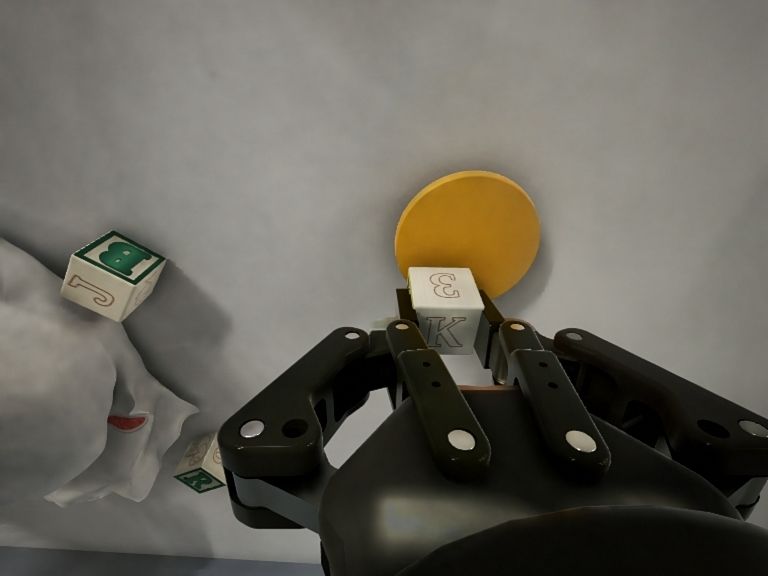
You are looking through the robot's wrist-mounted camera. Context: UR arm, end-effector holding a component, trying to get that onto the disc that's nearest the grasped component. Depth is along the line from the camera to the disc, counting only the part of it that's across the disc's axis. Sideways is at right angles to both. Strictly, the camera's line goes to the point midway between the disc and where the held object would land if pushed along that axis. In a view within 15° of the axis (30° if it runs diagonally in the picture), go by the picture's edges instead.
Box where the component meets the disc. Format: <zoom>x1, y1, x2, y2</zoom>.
<zoom>290, 100, 620, 430</zoom>
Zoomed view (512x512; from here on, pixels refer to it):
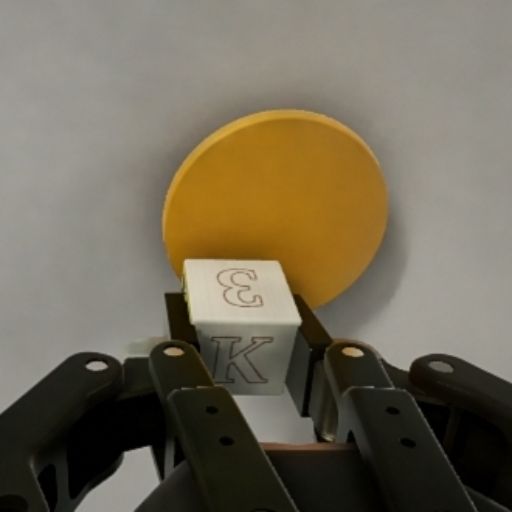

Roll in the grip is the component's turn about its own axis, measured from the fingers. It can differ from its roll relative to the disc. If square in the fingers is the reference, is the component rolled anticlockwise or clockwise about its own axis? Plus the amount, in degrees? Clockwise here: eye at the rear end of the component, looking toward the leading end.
0.8° clockwise

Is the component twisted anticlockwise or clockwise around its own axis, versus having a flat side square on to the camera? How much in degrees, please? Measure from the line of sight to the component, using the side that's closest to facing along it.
16.5° clockwise

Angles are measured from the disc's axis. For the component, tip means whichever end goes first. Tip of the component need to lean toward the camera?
No

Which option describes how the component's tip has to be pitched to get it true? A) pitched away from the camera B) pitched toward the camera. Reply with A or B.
A

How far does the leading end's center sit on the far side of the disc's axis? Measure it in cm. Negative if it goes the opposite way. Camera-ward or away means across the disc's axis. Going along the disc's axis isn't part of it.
1.42

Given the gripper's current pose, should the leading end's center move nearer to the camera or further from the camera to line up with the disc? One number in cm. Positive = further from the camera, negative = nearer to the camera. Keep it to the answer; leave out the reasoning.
-1.42
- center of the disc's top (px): (275, 230)
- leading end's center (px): (226, 296)
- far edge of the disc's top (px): (298, 316)
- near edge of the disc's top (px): (246, 123)
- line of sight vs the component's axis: 38.7°
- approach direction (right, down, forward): [0.01, -0.54, 0.84]
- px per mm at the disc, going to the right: 3.2
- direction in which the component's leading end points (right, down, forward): [-0.02, -0.60, 0.80]
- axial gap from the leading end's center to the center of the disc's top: 0.72 cm
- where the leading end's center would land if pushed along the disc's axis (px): (223, 284)
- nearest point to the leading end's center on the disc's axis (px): (279, 240)
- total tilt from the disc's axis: 4.6°
